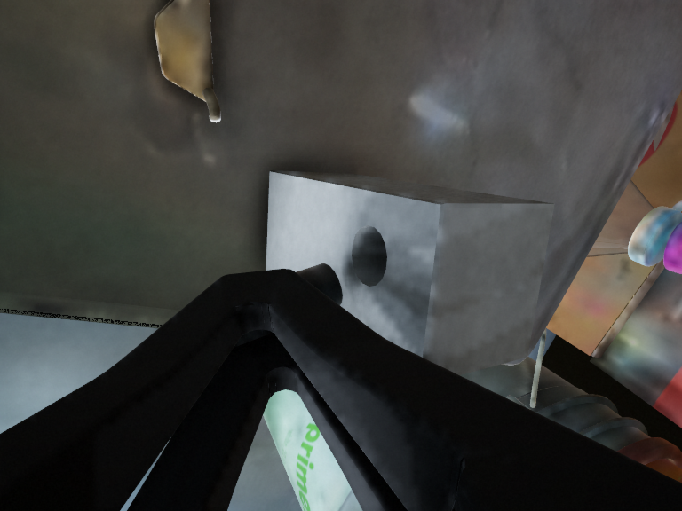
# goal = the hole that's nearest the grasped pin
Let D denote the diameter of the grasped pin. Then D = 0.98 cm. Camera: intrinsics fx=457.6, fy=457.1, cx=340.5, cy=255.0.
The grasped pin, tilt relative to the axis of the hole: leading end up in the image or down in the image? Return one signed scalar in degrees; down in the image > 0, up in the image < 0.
-13
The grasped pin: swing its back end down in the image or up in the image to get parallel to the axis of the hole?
Up
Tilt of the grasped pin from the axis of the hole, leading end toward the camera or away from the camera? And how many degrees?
Toward, 6°
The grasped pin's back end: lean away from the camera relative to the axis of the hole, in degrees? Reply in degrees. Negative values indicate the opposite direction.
6
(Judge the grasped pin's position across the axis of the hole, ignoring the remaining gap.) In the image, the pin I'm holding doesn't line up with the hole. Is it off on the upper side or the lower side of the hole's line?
lower
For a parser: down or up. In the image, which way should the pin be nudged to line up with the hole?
up
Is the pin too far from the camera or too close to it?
Too far from the camera, by 7.2 mm.
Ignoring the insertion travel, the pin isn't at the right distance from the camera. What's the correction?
Bring it closer to the camera.
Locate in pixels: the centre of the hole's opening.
x=368, y=256
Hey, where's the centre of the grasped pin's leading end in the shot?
x=331, y=284
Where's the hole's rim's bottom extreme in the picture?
x=371, y=286
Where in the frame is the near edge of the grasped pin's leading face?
x=342, y=284
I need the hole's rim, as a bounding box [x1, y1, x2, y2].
[351, 225, 386, 286]
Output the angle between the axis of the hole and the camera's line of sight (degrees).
55°
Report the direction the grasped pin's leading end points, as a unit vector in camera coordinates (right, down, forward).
[0.86, -0.28, 0.43]
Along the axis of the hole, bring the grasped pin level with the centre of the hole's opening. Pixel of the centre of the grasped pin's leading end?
x=351, y=282
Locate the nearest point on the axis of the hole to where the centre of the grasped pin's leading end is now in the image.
x=347, y=257
